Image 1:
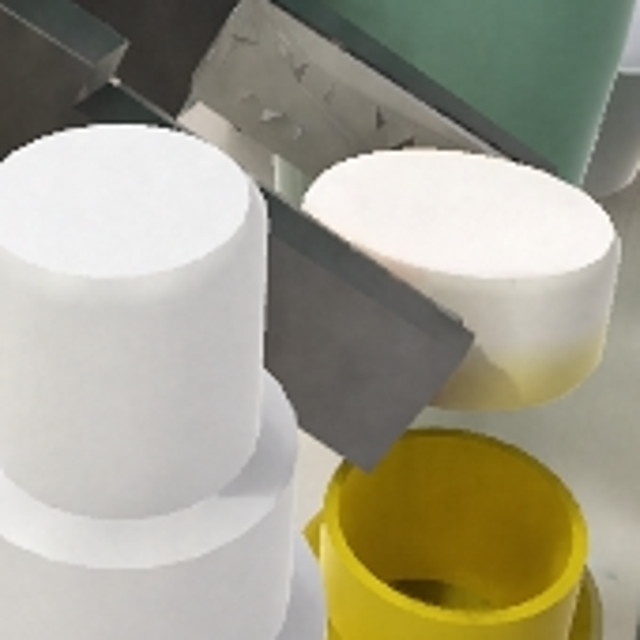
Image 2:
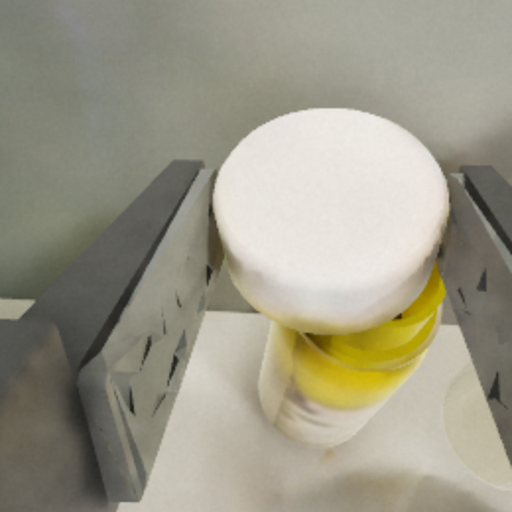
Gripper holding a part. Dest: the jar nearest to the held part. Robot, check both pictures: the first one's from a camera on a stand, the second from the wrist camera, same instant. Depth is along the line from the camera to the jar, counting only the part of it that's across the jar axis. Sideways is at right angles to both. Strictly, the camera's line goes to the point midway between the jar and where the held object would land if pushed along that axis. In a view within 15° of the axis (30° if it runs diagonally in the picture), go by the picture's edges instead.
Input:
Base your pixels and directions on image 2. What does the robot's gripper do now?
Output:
Swing the part's top 9.2° right and 3.9° to the far side, pivoting on its lower end. Shift the part 9 mm right and 10 mm to the far side. Then guide it straight on.
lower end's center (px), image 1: (440, 329)
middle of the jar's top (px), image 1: (453, 517)
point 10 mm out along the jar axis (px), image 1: (464, 445)
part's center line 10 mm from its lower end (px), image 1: (455, 243)
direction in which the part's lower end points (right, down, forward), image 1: [-0.04, 0.91, 0.42]
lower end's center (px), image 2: (329, 241)
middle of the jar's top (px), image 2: (380, 262)
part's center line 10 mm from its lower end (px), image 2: (330, 200)
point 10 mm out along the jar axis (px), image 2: (396, 231)
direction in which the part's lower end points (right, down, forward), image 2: [-0.01, 0.61, 0.79]
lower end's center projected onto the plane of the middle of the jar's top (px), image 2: (315, 283)
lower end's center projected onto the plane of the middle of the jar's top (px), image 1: (428, 423)
